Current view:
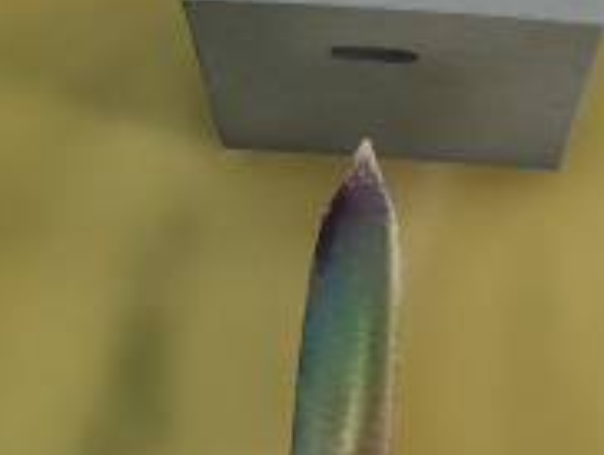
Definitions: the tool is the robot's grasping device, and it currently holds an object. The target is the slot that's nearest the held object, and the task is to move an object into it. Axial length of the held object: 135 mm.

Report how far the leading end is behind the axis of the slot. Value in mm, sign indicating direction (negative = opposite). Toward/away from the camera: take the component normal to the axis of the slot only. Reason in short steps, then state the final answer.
Leading end at (366, 138), slot at (372, 54)
Gap along the axis ≈ 13.1 mm
Pushed straight in, it lands at (372, 69)
Its miss has a component of 15.0 px away from the viewer
Scale that way ≈ 2.82 px/mm
Offset = 15.0 / 2.82 = 5.3 mm
Answer: +5.3

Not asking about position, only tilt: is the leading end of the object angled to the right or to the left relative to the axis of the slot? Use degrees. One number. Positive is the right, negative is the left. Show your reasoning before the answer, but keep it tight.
Leading end at (366, 138)
50 mm back along its center line: (342, 423)
If it were straight, that would be at (341, 436)
The difference has a component of 0.3 px to the right
At about 6.65 px/mm, that's 0.3 / 6.65 = 0.0 mm
Its rear end leans asin(0.0 / 50) = 0° that way
Answer: 0

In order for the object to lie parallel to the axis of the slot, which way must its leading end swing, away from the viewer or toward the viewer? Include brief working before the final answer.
If it were straight, the object would be seen about 65° from end-on
It's seen about 57° from end-on
Its rear end leans 65 - 57 = 8° toward the viewer, so its leading end points away from the viewer
Answer: toward

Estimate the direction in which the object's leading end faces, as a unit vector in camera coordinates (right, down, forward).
[0.07, -0.91, 0.41]

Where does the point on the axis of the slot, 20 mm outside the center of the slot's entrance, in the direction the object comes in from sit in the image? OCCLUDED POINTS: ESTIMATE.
(363, 163)

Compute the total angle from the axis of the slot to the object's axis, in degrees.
9°
